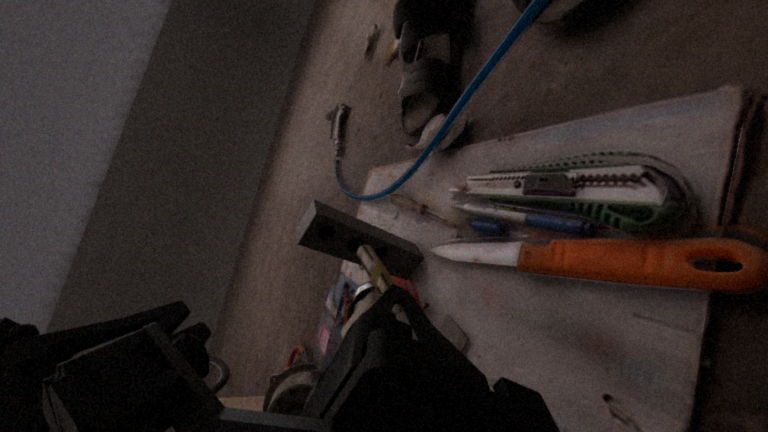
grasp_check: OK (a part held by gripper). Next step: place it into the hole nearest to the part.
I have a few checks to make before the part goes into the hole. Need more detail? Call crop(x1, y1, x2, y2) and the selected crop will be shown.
crop(310, 200, 410, 300)
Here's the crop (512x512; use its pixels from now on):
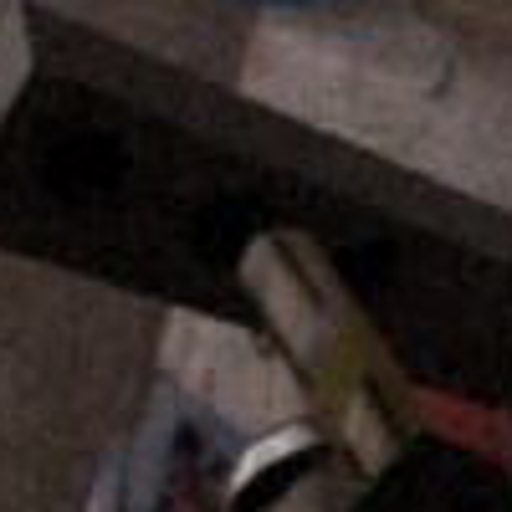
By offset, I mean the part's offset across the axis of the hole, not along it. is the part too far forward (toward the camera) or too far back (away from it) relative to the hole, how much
too far forward, 4.8 mm
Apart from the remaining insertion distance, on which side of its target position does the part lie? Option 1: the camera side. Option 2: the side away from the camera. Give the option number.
1
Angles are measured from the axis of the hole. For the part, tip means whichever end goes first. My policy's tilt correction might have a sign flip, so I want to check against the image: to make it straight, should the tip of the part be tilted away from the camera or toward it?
The tip should be tilted away from the camera.
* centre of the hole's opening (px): (232, 225)
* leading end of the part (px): (265, 243)
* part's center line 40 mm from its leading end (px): (370, 410)
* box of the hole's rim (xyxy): [188, 188, 275, 262]
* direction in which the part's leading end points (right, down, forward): [-0.45, -0.53, 0.72]
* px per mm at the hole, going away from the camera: 4.4
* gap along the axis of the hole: 14.1 mm
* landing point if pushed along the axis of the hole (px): (246, 197)
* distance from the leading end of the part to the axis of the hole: 6.4 mm
